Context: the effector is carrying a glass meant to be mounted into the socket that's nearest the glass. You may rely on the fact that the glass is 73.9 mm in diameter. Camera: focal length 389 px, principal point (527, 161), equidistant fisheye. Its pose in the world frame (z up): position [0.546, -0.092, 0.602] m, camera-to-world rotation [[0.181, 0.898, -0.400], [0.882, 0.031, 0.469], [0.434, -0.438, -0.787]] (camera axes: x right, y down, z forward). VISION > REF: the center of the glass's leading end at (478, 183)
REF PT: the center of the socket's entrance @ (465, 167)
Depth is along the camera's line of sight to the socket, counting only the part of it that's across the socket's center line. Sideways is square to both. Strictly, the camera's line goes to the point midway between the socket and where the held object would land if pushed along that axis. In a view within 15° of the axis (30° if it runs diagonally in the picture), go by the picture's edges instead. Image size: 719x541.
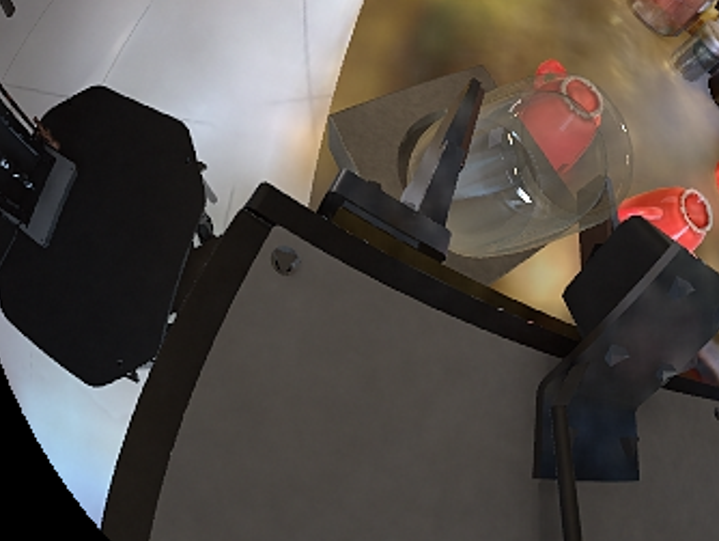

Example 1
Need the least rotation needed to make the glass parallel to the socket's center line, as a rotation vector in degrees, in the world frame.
[5, -14, 0]

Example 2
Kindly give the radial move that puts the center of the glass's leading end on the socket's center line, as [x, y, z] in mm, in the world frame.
[-14.7, -0.8, 0.0]

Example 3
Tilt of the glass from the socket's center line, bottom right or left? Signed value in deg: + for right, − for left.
-13

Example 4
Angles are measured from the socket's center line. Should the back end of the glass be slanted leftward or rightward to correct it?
It should be slanted leftward.

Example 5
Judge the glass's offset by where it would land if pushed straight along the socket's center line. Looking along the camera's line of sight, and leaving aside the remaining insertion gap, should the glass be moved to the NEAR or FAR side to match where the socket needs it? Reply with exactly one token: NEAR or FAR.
FAR

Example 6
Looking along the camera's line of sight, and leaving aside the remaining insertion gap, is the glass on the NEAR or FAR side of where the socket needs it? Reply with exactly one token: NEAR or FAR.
NEAR

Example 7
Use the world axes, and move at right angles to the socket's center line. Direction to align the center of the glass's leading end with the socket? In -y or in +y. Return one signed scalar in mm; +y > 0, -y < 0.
-0.8

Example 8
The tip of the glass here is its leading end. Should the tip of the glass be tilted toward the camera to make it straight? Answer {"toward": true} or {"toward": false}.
{"toward": true}

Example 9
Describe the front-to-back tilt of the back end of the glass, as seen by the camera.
Leaning toward the camera
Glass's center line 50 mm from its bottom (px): (532, 163)
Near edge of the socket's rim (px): (425, 218)
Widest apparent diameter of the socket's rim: 137 px
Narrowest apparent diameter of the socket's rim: 117 px
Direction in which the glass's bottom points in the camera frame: [-0.54, 0.21, 0.82]
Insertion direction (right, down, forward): [-0.43, 0.44, 0.79]
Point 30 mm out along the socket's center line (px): (484, 140)
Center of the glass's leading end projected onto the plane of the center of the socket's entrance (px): (470, 192)
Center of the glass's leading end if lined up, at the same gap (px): (473, 156)
